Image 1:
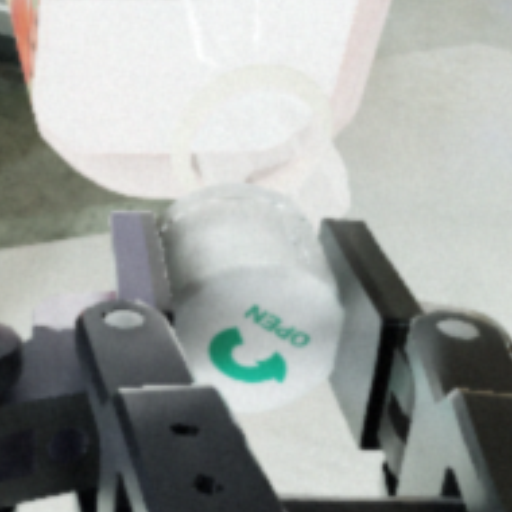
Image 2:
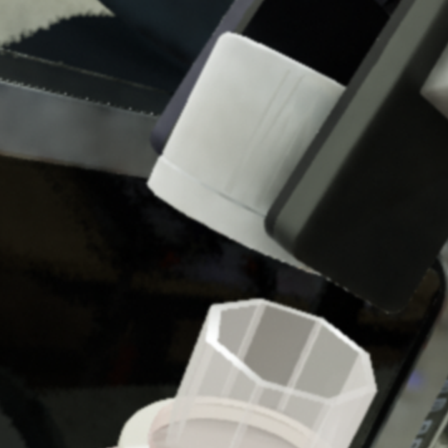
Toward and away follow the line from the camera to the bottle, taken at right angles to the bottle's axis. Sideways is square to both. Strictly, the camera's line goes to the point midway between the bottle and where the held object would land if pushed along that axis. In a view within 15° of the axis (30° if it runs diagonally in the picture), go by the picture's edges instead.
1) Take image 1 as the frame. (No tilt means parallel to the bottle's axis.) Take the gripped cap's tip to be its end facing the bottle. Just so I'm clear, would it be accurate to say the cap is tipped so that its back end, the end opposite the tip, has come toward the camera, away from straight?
Yes
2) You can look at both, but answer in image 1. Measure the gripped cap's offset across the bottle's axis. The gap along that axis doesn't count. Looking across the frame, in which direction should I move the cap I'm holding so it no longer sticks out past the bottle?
To the right.
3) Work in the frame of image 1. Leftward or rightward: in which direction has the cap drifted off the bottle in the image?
Leftward
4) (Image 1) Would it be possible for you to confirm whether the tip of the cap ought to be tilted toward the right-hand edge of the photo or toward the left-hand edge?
It ought to be tilted toward the left-hand edge.
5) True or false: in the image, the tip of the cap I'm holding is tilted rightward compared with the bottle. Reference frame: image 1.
True
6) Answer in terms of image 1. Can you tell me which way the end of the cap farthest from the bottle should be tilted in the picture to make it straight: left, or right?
Right
